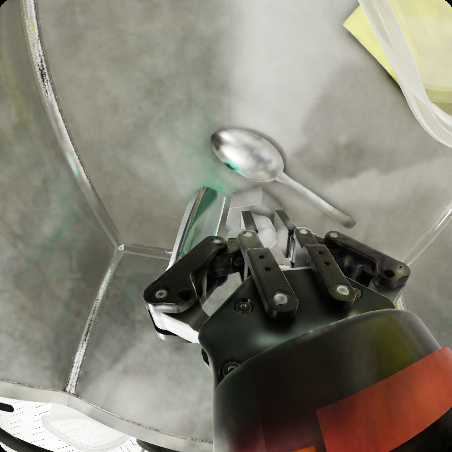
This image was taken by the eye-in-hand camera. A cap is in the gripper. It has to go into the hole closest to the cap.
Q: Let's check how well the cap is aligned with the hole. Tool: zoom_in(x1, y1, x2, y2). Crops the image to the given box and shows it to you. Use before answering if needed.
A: zoom_in(210, 180, 310, 280)
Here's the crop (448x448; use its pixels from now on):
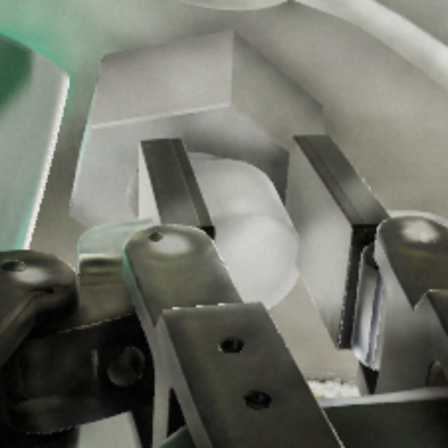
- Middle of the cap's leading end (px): (217, 213)
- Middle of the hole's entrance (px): (193, 199)
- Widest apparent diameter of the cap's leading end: 124 px
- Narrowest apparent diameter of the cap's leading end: 101 px
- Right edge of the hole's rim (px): (260, 203)
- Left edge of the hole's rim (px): (126, 194)
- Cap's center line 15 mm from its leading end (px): (236, 259)
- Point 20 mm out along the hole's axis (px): (186, 283)
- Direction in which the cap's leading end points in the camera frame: [-0.09, -0.53, 0.85]
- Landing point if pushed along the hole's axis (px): (218, 196)
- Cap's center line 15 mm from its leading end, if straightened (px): (213, 277)
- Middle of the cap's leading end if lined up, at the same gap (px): (192, 216)

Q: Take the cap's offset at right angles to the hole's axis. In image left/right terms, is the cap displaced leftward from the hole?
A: No

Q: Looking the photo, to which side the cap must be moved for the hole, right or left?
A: Left

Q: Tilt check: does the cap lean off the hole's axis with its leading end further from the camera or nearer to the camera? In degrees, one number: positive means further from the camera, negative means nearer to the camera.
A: 17

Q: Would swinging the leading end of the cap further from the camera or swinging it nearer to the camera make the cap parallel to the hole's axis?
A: Nearer

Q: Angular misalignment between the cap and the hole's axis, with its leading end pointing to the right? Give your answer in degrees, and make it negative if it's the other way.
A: -14

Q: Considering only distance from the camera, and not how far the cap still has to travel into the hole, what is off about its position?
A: It is too close to the camera
